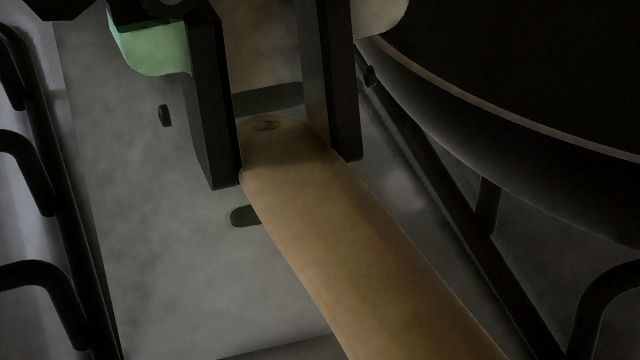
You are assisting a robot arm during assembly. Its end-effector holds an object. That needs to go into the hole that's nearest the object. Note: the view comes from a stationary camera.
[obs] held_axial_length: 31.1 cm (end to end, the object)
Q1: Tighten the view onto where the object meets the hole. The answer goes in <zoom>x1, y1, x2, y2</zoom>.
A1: <zoom>40, 0, 400, 360</zoom>
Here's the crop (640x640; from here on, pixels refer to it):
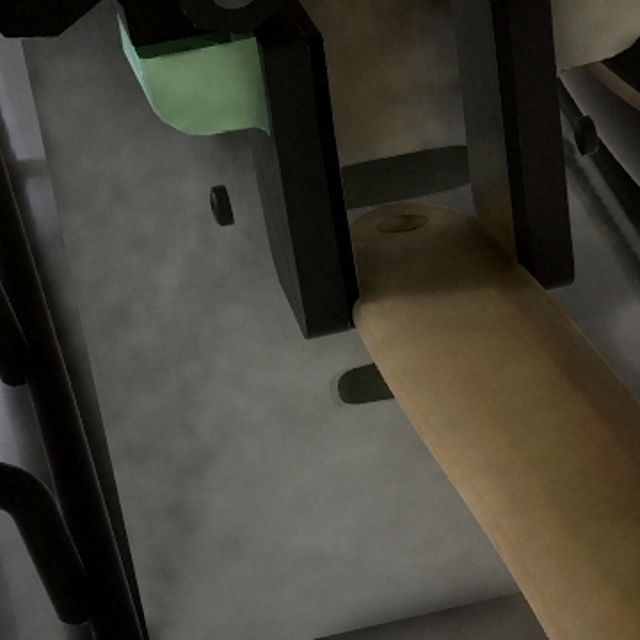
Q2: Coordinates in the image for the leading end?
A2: [390, 225]
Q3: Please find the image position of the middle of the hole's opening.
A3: [397, 178]
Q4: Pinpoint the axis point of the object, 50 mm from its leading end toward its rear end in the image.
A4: [484, 349]
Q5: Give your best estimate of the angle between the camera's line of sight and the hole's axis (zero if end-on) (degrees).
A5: 37°
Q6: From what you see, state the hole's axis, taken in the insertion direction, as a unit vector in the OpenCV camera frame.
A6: [-0.26, -0.61, 0.75]
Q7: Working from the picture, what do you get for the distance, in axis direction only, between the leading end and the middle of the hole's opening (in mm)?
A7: 6.9 mm
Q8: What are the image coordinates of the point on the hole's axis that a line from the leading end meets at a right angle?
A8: [409, 210]
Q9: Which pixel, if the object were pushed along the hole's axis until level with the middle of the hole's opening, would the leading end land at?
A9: [378, 193]
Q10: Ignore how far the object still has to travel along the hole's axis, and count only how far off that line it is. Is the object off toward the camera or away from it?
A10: away
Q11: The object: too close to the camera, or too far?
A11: Too far
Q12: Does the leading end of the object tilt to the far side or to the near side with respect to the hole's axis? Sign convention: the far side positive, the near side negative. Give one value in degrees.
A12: 20
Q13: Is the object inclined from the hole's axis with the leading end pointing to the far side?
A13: Yes
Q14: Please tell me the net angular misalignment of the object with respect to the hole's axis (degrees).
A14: 21°
